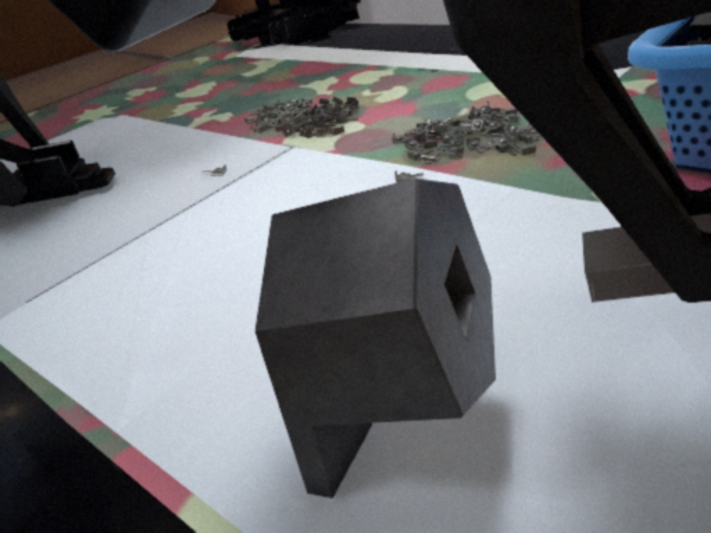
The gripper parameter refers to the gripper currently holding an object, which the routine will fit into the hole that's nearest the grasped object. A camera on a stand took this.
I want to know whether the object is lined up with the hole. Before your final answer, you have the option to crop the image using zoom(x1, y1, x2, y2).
zoom(350, 110, 660, 420)
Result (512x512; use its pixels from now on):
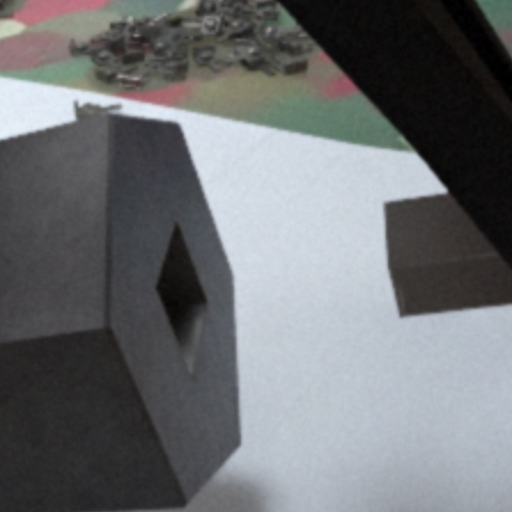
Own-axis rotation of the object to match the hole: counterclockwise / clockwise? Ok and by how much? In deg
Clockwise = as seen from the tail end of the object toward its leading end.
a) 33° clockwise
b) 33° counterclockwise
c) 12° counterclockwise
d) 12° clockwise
d
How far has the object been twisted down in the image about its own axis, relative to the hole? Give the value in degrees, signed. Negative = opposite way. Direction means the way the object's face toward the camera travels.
12
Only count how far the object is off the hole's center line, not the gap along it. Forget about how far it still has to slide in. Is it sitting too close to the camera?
No
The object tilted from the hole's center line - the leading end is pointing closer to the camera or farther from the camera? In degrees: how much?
closer, 1°
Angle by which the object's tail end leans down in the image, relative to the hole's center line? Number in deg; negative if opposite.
1
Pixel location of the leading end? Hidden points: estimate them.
[391, 259]
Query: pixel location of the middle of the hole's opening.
[183, 295]
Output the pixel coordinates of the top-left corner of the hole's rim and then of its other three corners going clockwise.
[176, 219], [207, 302], [191, 375], [155, 287]
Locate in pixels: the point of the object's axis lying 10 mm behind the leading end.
[471, 248]
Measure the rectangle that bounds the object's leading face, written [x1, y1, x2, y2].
[382, 202, 400, 317]
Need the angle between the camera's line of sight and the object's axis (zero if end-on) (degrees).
85°
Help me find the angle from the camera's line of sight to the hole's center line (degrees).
73°
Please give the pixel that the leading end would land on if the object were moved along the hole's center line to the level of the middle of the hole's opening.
[192, 290]
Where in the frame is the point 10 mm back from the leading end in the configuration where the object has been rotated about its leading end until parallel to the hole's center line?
[471, 246]
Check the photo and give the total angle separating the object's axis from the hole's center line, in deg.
2°
